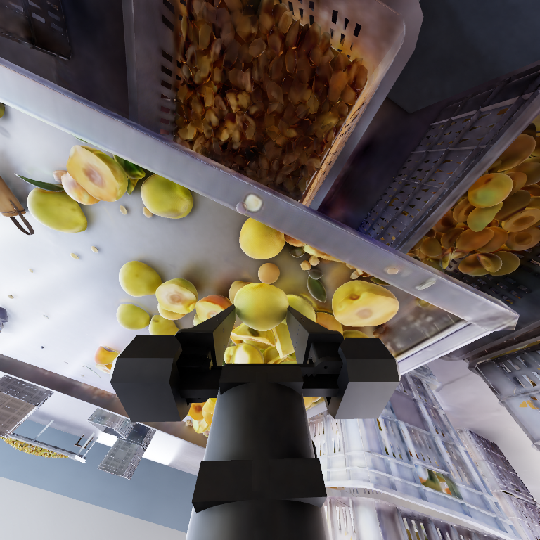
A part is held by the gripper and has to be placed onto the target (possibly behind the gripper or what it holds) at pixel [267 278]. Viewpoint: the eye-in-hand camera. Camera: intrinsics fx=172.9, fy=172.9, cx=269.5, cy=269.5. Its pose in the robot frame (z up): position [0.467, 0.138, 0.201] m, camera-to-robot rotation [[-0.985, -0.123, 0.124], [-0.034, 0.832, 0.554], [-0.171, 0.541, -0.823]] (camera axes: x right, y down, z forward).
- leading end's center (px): [261, 303]
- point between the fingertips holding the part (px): [261, 306]
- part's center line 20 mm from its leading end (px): [260, 315]
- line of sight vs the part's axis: 37°
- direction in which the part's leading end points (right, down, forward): [-0.04, -0.44, 0.90]
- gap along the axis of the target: 41.7 mm
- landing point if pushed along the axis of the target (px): [267, 282]
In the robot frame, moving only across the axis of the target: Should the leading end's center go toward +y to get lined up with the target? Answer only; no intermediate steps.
no
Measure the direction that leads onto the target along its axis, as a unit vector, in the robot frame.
[0.00, 0.00, -1.00]
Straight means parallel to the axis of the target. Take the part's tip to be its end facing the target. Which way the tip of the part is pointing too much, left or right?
It points too much to the left.
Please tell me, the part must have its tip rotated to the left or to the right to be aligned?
To the right.
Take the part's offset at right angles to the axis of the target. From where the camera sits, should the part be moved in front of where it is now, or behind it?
in front
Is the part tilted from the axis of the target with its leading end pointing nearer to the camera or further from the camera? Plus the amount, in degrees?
10° further
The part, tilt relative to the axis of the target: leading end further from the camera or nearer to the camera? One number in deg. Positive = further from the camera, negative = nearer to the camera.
10
